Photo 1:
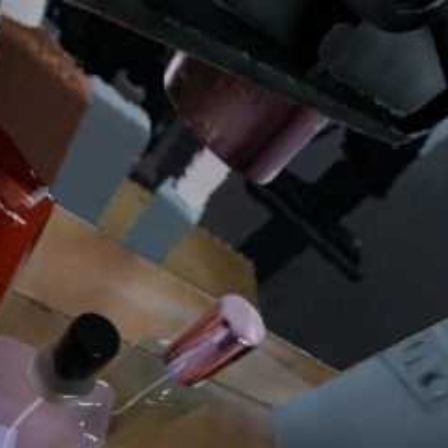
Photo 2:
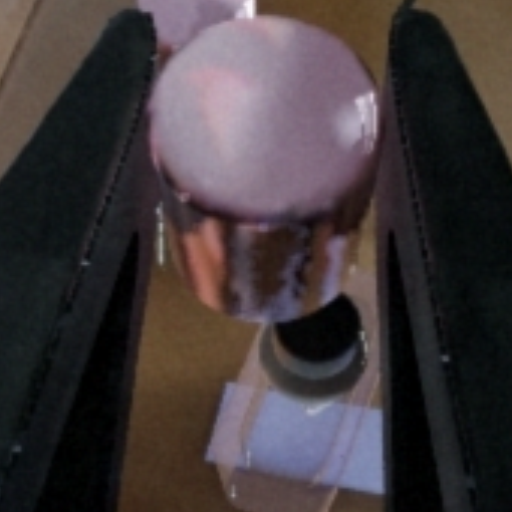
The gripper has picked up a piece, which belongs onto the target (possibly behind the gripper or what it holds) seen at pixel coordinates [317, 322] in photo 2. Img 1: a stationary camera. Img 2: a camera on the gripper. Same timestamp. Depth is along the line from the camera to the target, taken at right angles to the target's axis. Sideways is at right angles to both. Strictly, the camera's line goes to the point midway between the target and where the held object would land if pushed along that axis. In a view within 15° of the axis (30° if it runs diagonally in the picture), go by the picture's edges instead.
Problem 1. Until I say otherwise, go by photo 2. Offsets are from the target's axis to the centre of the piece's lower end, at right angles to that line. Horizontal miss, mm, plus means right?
-6.5 mm

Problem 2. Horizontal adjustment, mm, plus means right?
6.5 mm

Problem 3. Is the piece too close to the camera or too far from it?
Too close
